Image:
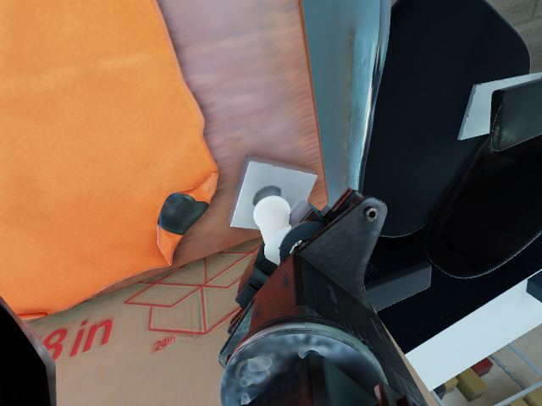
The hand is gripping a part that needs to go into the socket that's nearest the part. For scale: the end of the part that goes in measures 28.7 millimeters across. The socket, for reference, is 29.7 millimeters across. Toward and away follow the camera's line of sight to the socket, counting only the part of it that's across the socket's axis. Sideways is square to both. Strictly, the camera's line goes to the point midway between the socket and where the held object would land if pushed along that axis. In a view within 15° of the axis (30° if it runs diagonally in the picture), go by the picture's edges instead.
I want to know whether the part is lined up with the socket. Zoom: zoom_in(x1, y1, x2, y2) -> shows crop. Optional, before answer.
zoom_in(210, 140, 330, 260)
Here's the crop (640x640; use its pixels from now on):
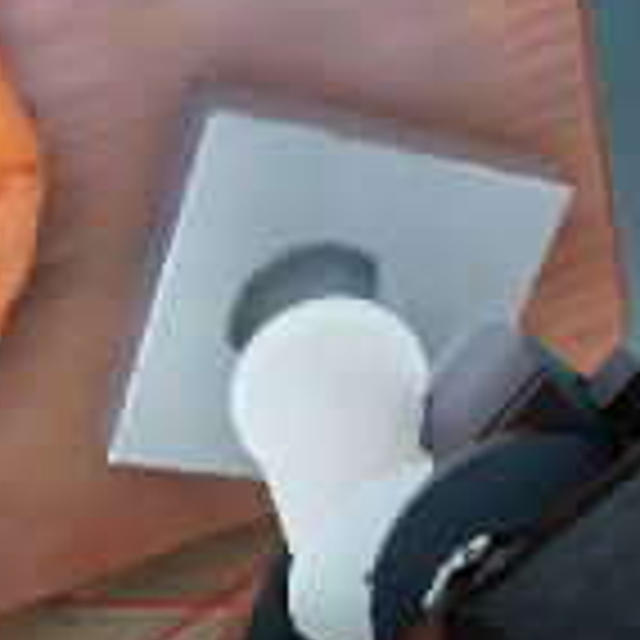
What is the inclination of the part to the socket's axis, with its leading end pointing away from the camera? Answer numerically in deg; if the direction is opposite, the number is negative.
7
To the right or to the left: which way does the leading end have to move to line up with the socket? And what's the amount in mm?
3 mm right
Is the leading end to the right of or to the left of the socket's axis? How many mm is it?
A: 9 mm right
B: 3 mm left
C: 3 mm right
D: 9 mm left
B
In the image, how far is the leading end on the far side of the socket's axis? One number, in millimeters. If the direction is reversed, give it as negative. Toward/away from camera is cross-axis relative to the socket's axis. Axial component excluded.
-7
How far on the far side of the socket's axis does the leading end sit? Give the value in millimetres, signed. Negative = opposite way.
-7
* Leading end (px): (328, 387)
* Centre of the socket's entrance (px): (314, 324)
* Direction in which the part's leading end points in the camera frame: [-0.21, -0.40, 0.89]
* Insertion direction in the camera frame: [-0.27, -0.48, 0.83]
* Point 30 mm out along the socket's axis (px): (370, 423)
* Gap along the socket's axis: 27 mm
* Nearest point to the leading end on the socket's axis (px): (364, 413)
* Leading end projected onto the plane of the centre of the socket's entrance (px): (281, 299)
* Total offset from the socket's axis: 8 mm
